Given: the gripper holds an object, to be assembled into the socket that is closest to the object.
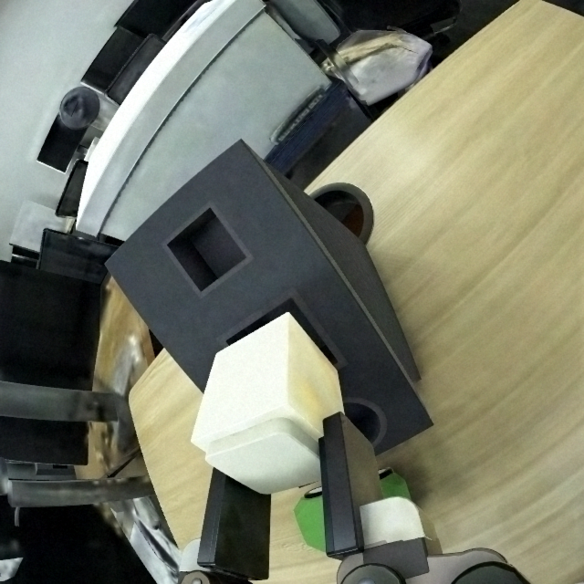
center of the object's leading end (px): (277, 363)
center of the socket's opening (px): (281, 352)
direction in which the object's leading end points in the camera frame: [0.00, -0.47, 0.88]
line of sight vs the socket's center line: 27°
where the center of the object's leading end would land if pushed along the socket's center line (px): (284, 335)
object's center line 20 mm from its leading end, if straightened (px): (270, 394)

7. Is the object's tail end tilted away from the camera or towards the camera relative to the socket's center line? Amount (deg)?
12° away

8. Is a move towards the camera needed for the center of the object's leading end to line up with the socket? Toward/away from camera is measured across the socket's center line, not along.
no

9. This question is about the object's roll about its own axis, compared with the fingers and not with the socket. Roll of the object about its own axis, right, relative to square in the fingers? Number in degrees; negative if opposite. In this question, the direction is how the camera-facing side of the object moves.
0

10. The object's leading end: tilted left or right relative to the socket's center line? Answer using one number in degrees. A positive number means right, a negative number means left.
-7

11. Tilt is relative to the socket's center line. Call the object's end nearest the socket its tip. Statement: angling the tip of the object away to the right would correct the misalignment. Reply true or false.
true

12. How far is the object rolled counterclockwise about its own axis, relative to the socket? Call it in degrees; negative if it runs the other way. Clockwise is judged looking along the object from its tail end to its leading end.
-1

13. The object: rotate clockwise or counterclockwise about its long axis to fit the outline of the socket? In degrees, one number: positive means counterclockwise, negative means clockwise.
1
